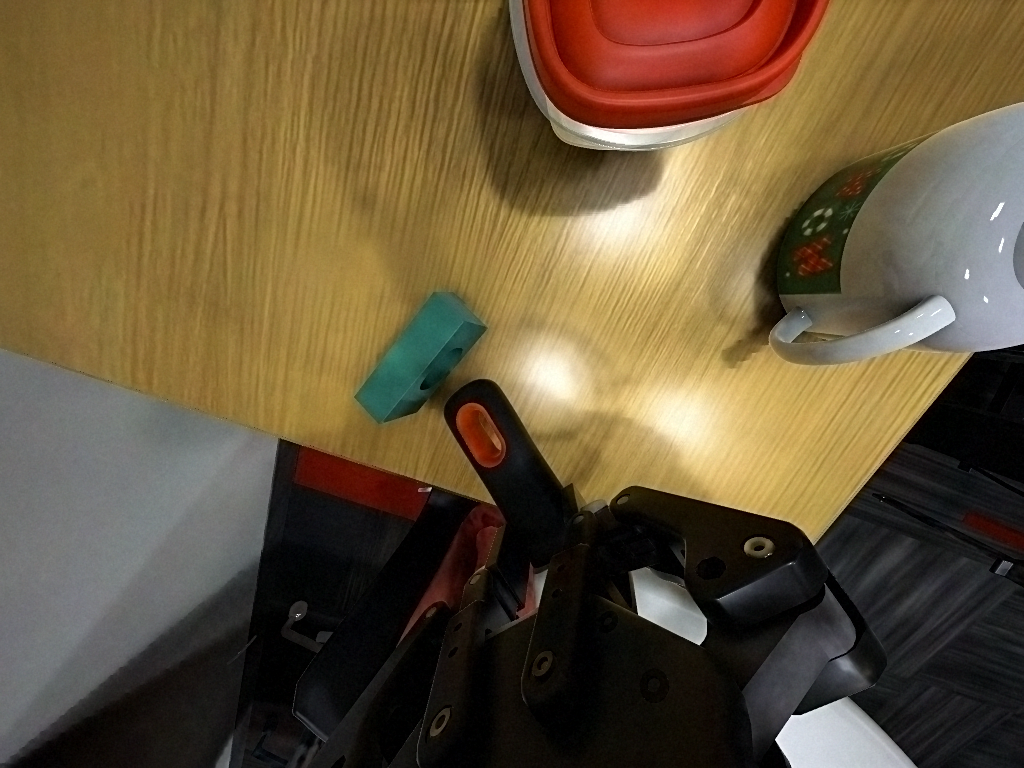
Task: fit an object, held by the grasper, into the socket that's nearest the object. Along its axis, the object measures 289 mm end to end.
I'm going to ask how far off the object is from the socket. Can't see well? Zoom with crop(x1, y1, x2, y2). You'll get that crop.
crop(280, 230, 650, 600)
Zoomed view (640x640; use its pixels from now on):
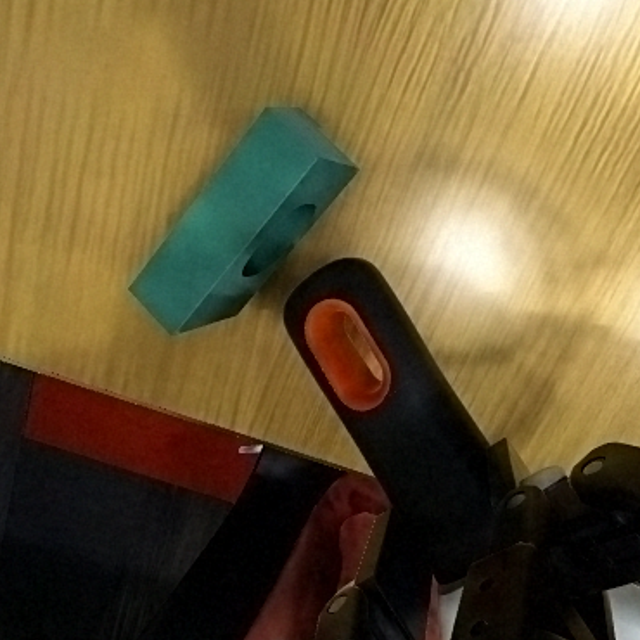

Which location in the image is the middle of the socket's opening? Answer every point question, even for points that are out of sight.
(279, 241)

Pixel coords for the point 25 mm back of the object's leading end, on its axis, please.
(355, 336)

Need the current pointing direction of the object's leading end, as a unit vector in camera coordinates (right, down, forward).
[-0.56, -0.82, 0.14]

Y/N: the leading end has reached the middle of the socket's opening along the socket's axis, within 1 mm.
No

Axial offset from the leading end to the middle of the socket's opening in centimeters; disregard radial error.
2.37 cm

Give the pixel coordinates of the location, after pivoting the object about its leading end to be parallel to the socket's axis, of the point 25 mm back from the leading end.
(367, 326)

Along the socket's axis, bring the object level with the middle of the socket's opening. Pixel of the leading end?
(268, 226)

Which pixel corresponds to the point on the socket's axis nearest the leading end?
(322, 284)

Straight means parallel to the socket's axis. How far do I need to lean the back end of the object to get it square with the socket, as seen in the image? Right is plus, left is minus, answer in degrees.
11°

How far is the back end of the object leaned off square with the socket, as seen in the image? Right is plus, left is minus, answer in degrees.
-11°

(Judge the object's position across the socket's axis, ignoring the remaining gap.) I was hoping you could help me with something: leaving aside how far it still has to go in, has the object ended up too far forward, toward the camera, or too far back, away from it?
forward

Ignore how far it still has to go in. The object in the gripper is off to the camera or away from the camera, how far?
To the camera, 19.6 mm.

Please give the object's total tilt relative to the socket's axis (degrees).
11
